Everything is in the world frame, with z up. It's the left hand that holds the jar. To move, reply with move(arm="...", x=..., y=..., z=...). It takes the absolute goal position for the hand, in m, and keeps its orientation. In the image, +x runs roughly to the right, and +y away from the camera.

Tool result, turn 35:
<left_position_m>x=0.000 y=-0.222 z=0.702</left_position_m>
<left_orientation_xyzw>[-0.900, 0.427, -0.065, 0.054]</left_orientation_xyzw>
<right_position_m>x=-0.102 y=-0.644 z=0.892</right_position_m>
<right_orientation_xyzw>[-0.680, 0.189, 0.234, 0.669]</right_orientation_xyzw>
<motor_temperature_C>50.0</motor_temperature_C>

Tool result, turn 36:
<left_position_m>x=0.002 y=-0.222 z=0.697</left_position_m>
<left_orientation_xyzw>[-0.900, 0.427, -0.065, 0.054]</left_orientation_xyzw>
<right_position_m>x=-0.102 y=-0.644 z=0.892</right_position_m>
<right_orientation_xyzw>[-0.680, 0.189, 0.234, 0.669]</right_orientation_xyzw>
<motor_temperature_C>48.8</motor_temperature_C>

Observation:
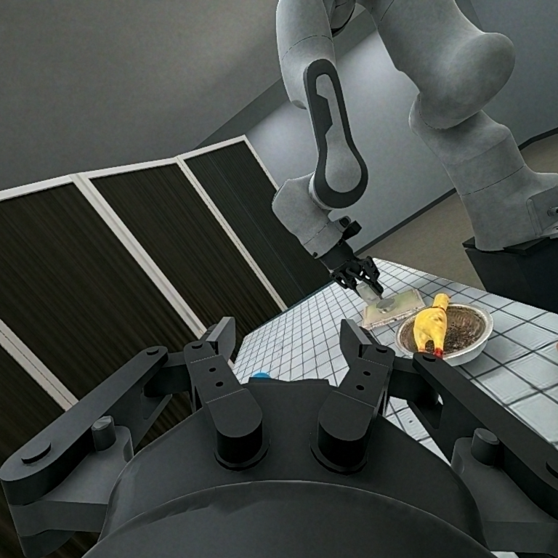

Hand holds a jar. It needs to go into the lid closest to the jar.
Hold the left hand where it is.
move(arm="left", x=0.002, y=-0.222, z=0.697)
